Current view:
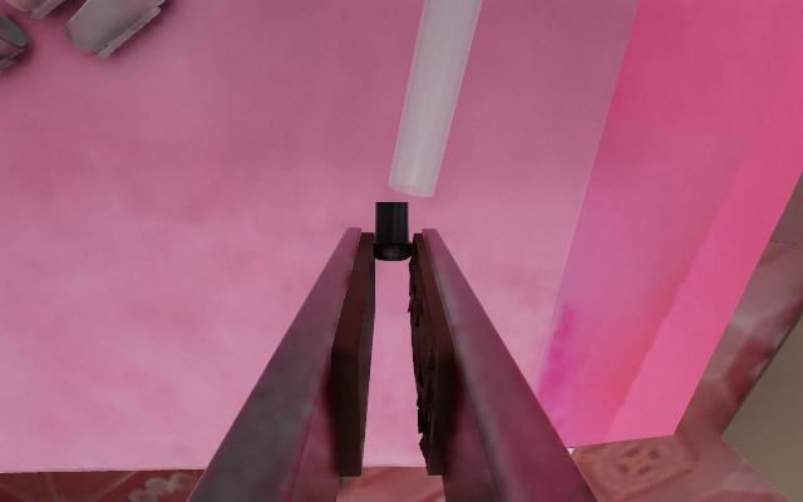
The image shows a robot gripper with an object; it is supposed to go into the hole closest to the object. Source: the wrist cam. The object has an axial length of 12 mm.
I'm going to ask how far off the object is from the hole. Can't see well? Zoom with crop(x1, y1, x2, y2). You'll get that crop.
crop(320, 170, 450, 300)
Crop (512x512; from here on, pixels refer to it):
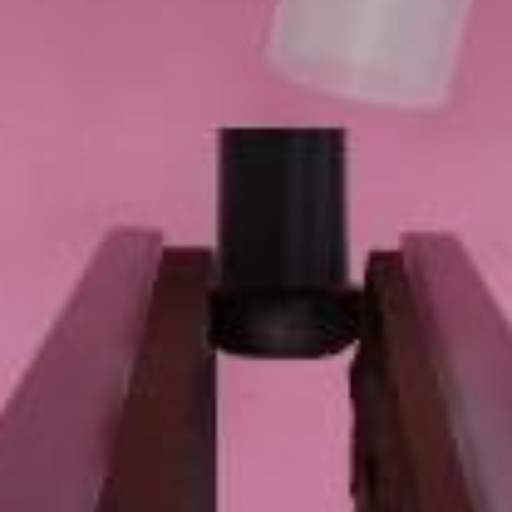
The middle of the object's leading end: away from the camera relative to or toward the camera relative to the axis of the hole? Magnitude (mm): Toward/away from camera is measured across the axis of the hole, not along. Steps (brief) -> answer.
Leading end at (282, 127), hole at (356, 79)
Gap along the axis ≈ 3.3 mm
Pushed straight in, it lands at (294, 67)
Its miss has a component of 2.0 px toward the camera
Scale that way ≈ 3.93 px/mm
Offset = 2.0 / 3.93 = 0.5 mm
Answer: 0.5 mm toward
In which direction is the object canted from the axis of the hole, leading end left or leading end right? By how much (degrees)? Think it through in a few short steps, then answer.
Leading end at (282, 127)
10 mm back along its center line: (283, 313)
If it were straight, that would be at (247, 297)
The difference has a component of 38.8 px right
At about 18.11 px/mm, that's 38.8 / 18.11 = 2.1 mm
Its tail end leans asin(2.1 / 10) = 12° that way, so its leading end points left
Answer: 12° left
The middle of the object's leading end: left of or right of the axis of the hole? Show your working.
Leading end at (282, 127), hole at (356, 79)
Gap along the axis ≈ 3.3 mm
Pushed straight in, it lands at (294, 67)
Its miss has a component of 63.3 px left
Scale that way ≈ 19.07 px/mm
Offset = 63.3 / 19.07 = 3.3 mm
Answer: Left
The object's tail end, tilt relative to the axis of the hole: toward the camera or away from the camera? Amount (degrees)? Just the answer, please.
14° toward
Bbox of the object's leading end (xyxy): [215, 126, 348, 127]
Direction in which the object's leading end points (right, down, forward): [0.00, -0.99, -0.15]
